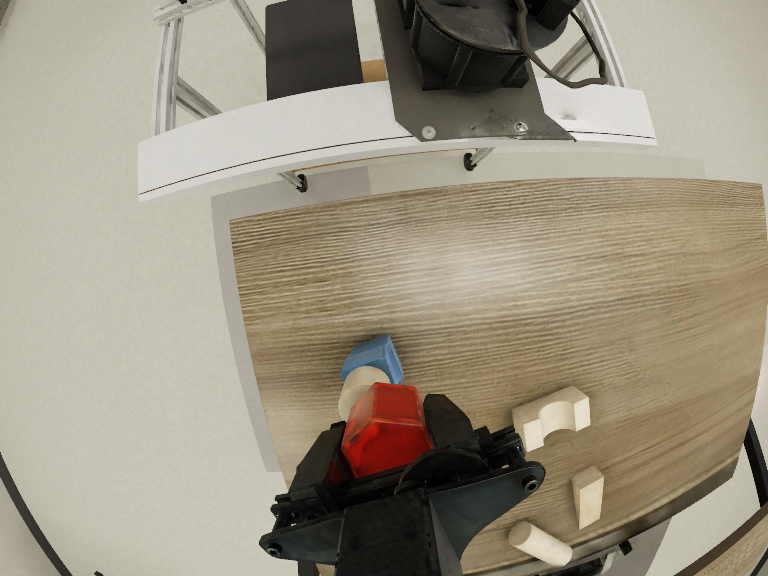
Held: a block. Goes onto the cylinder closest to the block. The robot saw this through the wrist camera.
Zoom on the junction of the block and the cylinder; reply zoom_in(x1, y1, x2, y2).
zoom_in(290, 330, 490, 530)
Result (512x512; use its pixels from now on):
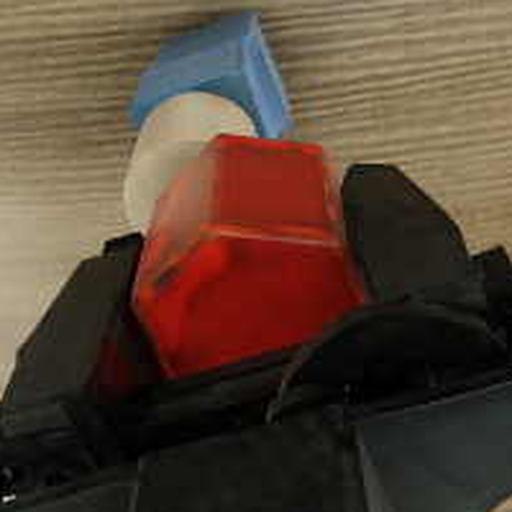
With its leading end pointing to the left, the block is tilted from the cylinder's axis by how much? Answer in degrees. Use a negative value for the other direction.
0
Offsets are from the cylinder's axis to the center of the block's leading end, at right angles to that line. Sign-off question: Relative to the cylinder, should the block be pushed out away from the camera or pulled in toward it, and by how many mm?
In toward the camera, 1.8 mm
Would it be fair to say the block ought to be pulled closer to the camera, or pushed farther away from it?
pulled
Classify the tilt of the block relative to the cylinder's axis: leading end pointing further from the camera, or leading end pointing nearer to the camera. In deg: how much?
0°
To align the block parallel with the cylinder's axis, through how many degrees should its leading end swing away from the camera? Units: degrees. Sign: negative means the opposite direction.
0
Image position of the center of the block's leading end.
(253, 214)
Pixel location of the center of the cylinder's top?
(191, 202)
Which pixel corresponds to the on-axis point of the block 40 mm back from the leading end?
(255, 322)
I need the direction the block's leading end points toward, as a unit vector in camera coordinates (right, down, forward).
[0.01, -0.11, 0.99]
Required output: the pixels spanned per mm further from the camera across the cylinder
4.3
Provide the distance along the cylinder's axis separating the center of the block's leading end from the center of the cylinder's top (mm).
0.7 mm
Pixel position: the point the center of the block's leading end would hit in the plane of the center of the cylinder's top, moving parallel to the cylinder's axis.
(253, 213)
